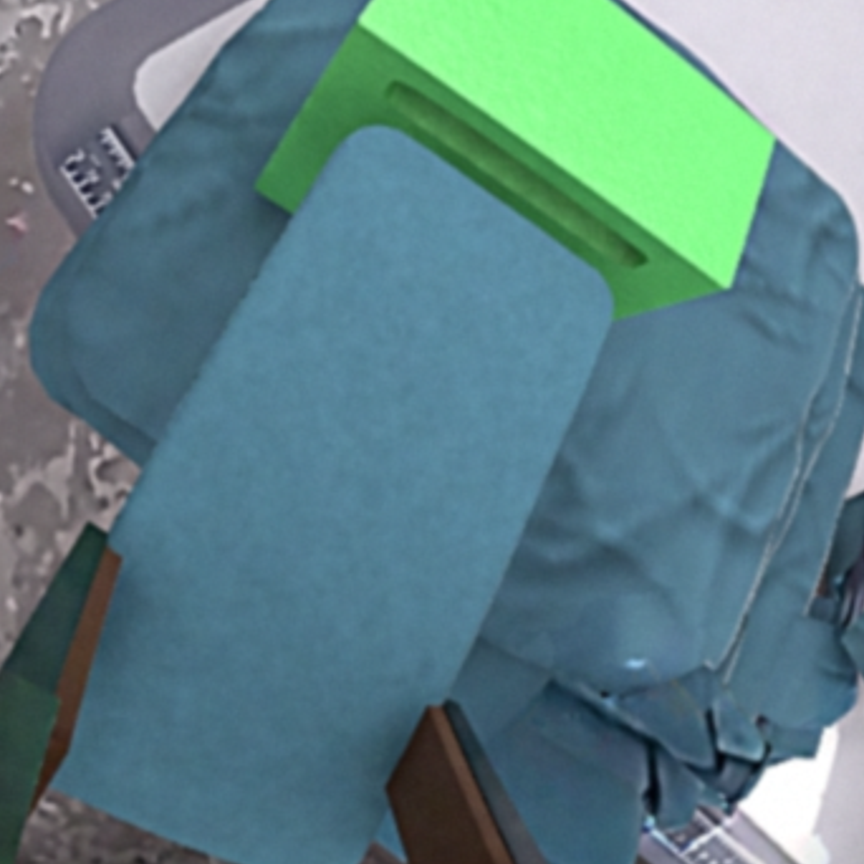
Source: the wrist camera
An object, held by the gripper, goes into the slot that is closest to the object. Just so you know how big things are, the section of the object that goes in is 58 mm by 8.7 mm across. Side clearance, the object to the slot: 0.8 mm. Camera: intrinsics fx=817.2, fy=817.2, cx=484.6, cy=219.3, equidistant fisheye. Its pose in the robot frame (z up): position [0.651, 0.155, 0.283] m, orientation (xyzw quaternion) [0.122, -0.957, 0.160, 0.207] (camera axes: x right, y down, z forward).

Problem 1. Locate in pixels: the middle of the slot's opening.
(521, 179)
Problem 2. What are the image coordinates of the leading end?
(494, 208)
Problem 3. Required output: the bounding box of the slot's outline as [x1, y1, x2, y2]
[382, 79, 648, 269]
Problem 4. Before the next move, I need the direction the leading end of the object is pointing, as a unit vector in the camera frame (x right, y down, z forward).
[0.41, -0.80, 0.45]
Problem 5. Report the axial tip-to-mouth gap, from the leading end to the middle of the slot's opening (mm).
8.9 mm
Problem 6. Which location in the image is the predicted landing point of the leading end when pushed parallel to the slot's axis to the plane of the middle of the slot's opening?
(514, 169)
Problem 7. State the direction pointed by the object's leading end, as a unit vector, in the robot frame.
[-0.28, -0.96, 0.00]
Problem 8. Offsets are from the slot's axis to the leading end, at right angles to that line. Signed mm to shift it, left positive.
-1.9 mm
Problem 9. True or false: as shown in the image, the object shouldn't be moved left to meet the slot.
True
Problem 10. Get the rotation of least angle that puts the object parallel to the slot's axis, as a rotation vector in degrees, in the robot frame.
[0, 0, 0]
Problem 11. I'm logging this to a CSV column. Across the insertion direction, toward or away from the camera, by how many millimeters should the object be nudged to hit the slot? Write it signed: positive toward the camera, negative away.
-2.1
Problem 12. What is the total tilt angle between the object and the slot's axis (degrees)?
0°
